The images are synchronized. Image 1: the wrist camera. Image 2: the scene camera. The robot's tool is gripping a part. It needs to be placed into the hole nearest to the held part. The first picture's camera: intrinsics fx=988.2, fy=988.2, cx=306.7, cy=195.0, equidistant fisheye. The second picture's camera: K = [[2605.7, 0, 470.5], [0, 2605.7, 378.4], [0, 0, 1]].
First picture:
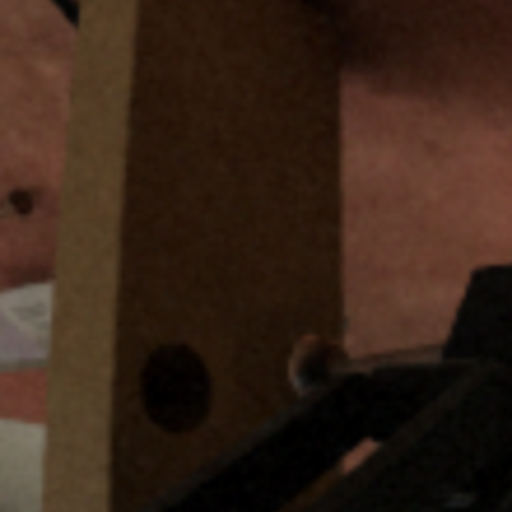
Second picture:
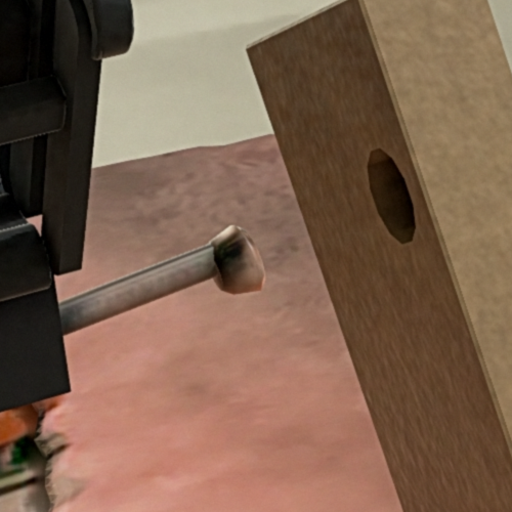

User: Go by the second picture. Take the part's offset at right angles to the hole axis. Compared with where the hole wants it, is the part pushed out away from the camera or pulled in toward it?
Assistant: Pushed out

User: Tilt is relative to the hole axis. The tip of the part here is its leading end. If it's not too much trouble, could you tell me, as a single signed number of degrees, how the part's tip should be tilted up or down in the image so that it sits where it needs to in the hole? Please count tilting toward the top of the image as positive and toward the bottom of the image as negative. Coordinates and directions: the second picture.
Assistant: -2°

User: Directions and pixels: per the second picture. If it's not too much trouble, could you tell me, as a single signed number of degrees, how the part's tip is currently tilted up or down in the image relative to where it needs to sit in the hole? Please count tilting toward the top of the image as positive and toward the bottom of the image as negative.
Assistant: +2°

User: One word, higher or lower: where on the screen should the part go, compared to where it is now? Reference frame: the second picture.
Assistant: higher

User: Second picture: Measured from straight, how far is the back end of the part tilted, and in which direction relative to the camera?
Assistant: 4°, away from the camera

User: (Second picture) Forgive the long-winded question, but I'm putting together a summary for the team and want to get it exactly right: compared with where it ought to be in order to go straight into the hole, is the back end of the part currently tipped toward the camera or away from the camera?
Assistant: Away

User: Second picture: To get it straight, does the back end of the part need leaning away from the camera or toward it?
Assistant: Toward the camera
